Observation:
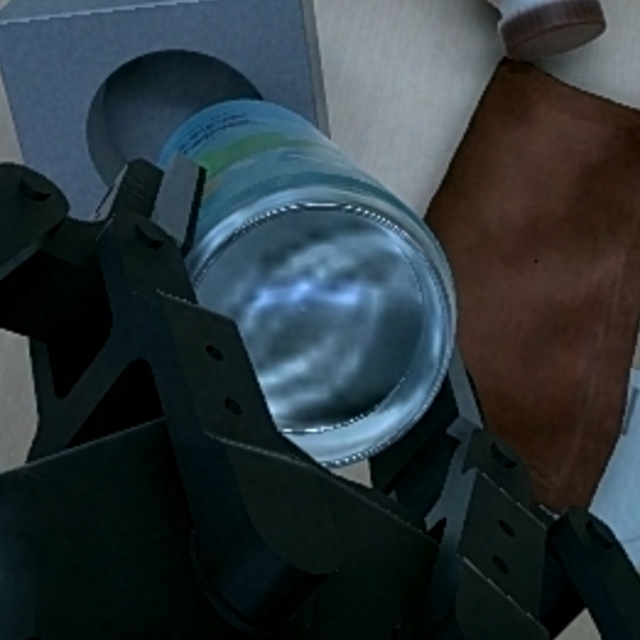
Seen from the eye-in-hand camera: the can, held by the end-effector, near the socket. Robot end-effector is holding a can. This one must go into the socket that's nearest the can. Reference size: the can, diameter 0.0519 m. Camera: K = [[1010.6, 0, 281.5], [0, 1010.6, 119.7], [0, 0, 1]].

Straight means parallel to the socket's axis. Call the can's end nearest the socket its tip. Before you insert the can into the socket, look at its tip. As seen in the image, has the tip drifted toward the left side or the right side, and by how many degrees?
The left side, 6 degrees
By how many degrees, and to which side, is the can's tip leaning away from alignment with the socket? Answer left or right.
6 degrees, left
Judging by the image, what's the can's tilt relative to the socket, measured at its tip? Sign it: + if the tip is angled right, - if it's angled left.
-6°
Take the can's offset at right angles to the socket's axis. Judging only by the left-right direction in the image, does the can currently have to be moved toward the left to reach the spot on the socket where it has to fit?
Yes
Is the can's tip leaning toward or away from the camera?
It's leaning away from the camera.
